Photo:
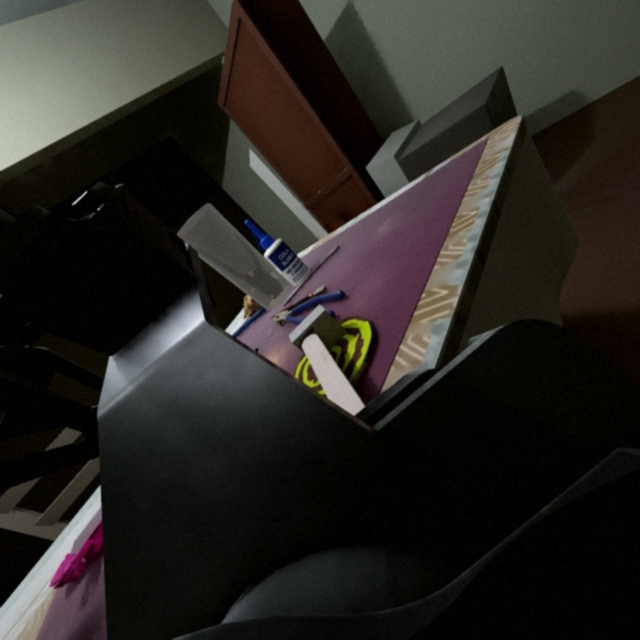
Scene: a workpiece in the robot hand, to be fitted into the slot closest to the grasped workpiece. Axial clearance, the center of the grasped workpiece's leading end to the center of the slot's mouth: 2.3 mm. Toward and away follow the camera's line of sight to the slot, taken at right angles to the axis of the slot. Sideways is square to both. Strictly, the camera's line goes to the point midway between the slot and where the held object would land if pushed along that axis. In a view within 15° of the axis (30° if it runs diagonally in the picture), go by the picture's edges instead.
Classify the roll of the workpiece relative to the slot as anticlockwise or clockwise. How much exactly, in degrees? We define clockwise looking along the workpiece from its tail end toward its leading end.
4.9° clockwise
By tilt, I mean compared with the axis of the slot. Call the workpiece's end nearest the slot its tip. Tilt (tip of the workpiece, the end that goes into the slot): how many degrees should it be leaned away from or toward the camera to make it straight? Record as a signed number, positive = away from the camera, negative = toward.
7.2°
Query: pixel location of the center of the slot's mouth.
(306, 335)
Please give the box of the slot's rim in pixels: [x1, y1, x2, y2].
[298, 326, 315, 344]
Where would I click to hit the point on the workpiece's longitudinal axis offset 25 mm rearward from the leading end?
(315, 350)
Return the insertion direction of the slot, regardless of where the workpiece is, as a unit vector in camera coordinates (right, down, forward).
[-0.26, -0.31, 0.91]
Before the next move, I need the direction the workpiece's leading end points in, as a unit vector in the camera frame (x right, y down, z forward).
[-0.32, -0.41, 0.86]
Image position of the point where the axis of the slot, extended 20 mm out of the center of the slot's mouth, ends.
(311, 343)
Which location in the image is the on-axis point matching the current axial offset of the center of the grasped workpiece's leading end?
(307, 336)
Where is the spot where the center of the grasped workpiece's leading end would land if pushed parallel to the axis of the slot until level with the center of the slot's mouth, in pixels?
(307, 337)
